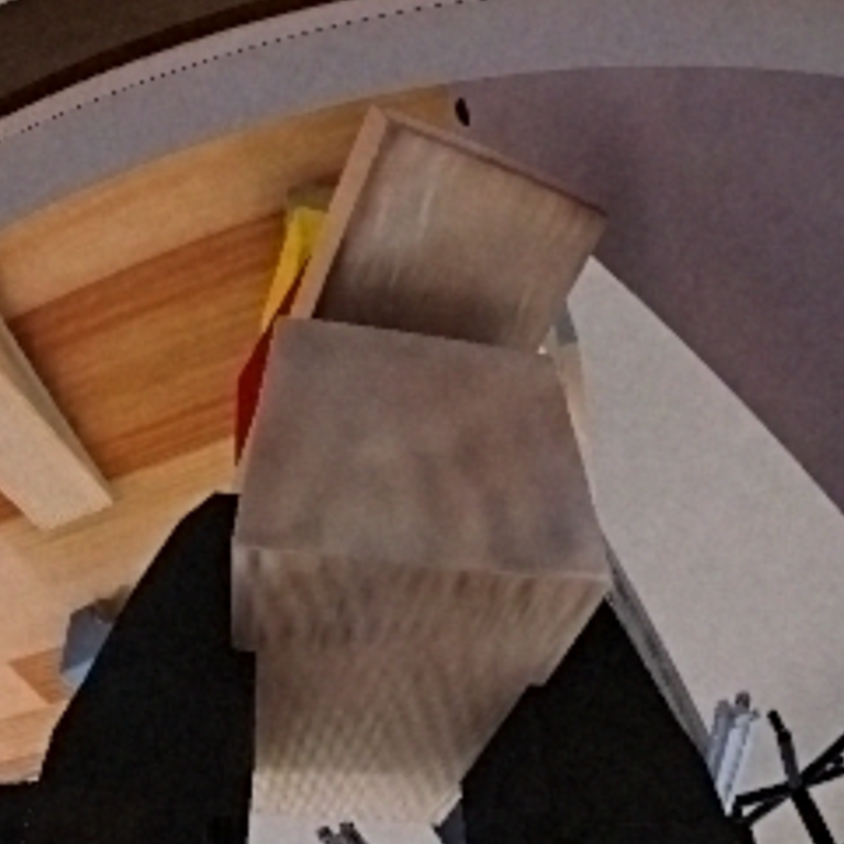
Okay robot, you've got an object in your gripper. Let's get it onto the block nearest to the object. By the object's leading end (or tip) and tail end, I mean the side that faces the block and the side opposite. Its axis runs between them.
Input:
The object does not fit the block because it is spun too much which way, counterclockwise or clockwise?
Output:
counterclockwise
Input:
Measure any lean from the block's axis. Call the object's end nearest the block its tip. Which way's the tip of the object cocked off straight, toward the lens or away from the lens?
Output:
Toward
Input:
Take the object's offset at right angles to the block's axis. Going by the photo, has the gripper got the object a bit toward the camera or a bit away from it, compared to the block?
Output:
A bit away from the camera, 1.8 mm.
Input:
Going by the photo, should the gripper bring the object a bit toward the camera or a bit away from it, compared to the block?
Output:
A bit toward the camera, 1.8 mm.
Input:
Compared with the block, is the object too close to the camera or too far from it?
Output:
Too far
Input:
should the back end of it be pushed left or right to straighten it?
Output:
right
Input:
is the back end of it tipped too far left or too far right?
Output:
left
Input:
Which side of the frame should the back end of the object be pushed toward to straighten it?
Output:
Right
